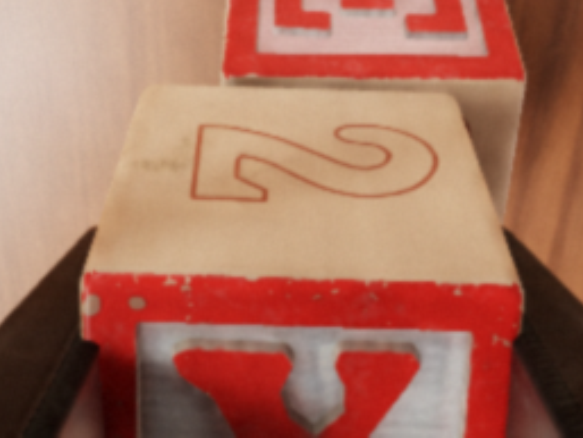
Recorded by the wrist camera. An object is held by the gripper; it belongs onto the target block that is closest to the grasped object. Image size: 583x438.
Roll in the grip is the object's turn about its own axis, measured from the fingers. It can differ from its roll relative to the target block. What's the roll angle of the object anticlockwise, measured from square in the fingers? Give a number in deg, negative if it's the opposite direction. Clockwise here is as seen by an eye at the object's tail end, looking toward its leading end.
-1
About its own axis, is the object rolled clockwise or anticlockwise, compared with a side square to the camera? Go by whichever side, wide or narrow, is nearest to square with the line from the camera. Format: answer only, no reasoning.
Clockwise
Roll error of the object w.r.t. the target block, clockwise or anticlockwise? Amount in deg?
Clockwise, 1°
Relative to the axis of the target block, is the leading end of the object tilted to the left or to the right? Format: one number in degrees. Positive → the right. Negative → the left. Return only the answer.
-1
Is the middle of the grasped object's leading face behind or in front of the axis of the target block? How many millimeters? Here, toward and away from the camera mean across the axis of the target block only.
In front, 0.4 mm
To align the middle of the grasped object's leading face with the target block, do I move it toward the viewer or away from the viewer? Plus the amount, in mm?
Away, 0.4 mm
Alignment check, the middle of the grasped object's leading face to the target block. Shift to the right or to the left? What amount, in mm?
Right, 7.4 mm
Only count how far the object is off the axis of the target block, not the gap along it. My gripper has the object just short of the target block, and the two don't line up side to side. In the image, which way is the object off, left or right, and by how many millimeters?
Left, 7.4 mm
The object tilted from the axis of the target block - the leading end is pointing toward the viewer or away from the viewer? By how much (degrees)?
Away, 16°
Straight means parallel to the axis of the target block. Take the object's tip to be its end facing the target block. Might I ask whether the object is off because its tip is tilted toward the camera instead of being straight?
No
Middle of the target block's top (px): (367, 191)
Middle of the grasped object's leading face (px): (294, 226)
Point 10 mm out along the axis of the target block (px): (373, 271)
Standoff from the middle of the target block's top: 4.7 mm
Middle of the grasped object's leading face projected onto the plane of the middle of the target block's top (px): (294, 190)
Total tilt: 16°
